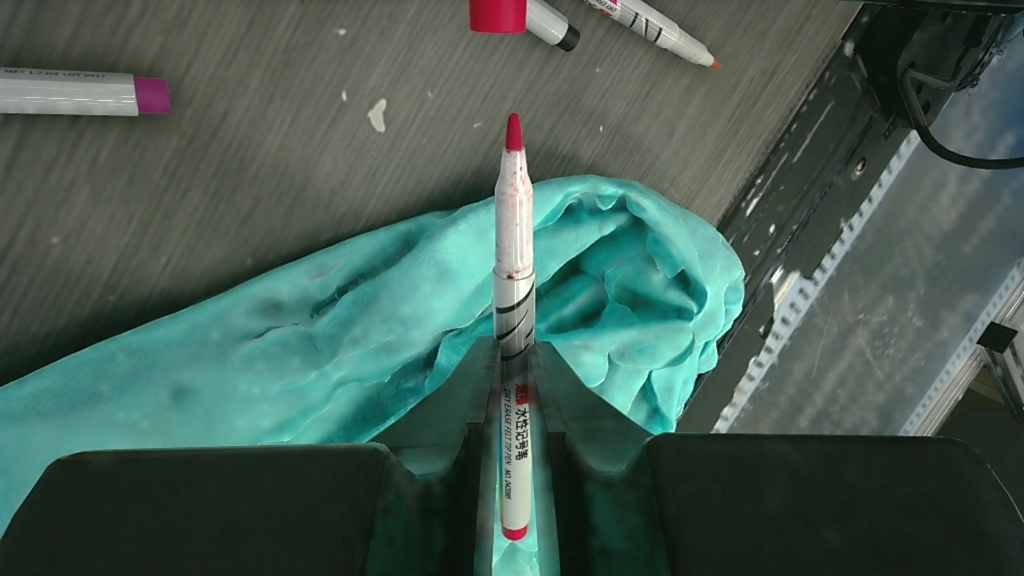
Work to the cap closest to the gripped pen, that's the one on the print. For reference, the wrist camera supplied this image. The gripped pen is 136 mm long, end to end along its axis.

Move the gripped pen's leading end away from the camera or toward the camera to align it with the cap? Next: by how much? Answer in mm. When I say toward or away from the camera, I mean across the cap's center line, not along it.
Unclear from this view: probably between 1 mm away and 12 mm away. I'd look again from closer, or from another side.
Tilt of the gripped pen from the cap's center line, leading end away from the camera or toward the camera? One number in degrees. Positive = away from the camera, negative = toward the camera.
-4
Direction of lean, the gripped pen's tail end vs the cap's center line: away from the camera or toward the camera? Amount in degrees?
Away, 4 degrees
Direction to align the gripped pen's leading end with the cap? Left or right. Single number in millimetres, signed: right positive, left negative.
-3
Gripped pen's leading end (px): (513, 113)
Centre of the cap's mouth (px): (497, 30)
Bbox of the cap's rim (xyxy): [474, 29, 521, 32]
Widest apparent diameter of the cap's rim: 47 px
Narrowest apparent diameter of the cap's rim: 4 px
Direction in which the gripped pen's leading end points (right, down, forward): [0.00, -0.84, -0.54]
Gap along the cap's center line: 14 mm
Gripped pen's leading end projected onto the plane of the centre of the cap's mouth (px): (515, 32)
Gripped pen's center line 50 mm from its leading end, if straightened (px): (510, 326)
